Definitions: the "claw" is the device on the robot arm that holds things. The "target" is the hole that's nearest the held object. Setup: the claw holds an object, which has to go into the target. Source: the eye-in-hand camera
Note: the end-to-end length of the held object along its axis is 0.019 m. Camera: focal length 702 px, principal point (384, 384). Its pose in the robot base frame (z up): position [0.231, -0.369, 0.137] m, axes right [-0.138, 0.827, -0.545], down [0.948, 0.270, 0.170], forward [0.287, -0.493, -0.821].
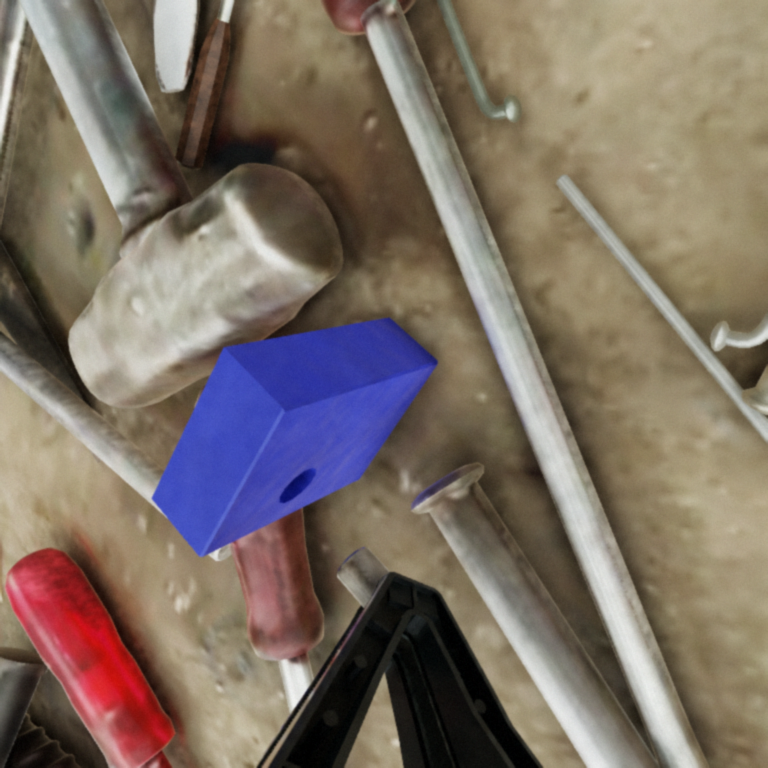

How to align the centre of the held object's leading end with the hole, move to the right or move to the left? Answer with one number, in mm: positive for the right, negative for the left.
2.8

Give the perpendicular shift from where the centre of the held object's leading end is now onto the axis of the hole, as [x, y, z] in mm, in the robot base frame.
[-3.4, 1.6, 0.0]

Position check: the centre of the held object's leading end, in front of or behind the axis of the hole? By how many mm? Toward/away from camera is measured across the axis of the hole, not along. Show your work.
Leading end at (351, 560), hole at (298, 485)
Gap along the axis ≈ 21.9 mm
Pushed straight in, it lands at (291, 495)
Its miss has a component of 3.1 px away from the viewer
Scale that way ≈ 1.23 px/mm
Offset = 3.1 / 1.23 = 2.5 mm
=> Behind, 2.5 mm

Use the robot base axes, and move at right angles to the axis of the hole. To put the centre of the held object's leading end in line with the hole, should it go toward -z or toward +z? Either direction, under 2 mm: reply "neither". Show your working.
Move to the right ≈ 2.8 mm, along [-0.68, 0.32, -0.66]
Move away from the viewer ≈ -2.5 mm, along [0.60, -0.29, -0.75]
z: 2.8 × -0.66 + -2.5 × -0.75 = 0.0 mm
=> neither

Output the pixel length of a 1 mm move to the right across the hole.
4.1

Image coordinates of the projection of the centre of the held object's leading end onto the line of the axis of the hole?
(358, 550)
